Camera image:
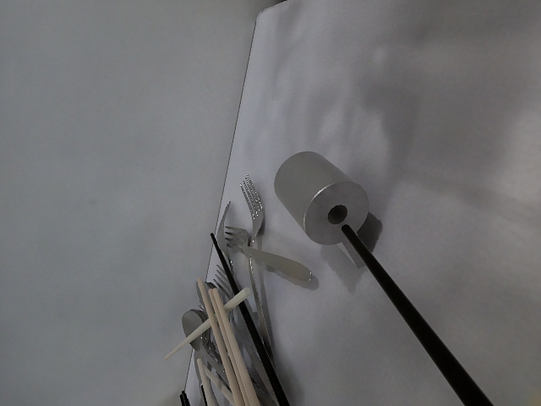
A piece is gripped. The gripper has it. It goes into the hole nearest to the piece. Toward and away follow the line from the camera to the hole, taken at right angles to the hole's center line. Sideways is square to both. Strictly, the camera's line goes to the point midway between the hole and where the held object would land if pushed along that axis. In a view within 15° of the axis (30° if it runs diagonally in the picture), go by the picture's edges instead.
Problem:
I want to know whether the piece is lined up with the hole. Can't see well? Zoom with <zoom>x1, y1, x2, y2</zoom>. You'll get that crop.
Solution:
<zoom>300, 160, 400, 260</zoom>
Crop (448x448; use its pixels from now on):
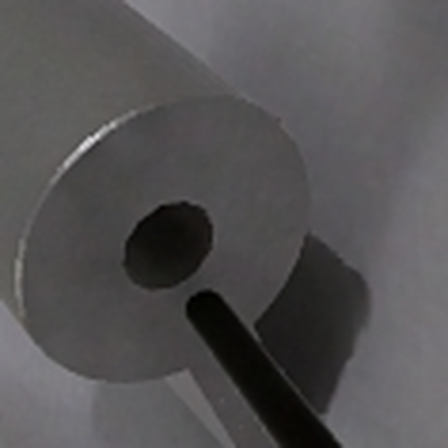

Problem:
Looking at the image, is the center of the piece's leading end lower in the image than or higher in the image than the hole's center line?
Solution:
lower

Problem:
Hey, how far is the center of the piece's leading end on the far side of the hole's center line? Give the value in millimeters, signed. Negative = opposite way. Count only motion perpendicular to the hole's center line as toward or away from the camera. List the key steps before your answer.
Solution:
Leading end at [201, 304], hole at [168, 246]
Gap along the axis ≈ 2.7 mm
Pushed straight in, it lands at [189, 291]
Its miss has a component of 46.8 px to the far side
Scale that way ≈ 6.77 px/mm
Offset = 46.8 / 6.77 = 6.9 mm
Answer: +6.9

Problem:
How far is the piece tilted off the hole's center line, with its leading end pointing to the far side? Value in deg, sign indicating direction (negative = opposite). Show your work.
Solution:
If it were straight, the piece would be seen about 45° from end-on
It's seen about 38° from end-on
Its tail end leans 45 - 38 = 7° to the near side, so its leading end points to the far side
Answer: +7

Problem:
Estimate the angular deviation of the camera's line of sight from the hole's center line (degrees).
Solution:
42°

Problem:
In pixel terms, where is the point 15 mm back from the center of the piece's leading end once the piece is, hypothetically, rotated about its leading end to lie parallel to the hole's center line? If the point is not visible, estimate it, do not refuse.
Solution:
[276, 379]
